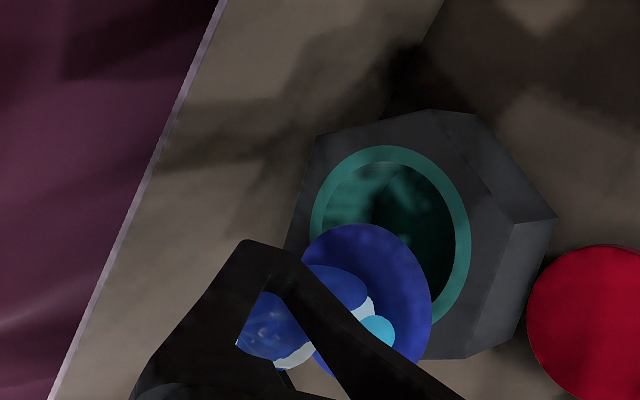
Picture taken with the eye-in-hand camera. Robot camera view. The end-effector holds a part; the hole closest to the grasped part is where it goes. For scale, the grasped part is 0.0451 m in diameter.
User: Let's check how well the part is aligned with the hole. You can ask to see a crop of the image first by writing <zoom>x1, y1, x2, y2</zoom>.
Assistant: <zoom>190, 30, 560, 400</zoom>
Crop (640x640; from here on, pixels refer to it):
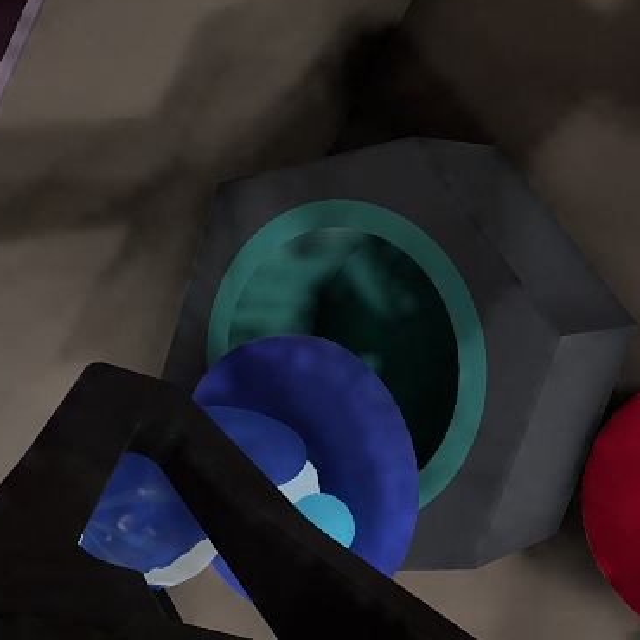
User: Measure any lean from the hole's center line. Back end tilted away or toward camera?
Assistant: away
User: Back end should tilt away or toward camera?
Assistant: toward
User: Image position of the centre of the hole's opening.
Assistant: (336, 364)
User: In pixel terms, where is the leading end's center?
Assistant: (303, 472)
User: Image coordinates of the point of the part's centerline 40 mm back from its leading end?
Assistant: (123, 515)
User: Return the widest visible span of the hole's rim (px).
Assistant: 274 px
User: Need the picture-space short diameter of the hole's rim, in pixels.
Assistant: 229 px
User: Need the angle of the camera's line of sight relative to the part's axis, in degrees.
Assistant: 40°
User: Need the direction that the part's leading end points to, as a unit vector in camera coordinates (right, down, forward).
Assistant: [0.67, -0.05, 0.74]
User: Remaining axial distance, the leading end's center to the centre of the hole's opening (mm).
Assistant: 13.8 mm
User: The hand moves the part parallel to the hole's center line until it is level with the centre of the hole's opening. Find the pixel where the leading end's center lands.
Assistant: (349, 461)
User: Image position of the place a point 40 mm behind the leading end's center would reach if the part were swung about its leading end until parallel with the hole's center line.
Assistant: (141, 512)
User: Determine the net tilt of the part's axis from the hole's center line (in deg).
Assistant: 5°
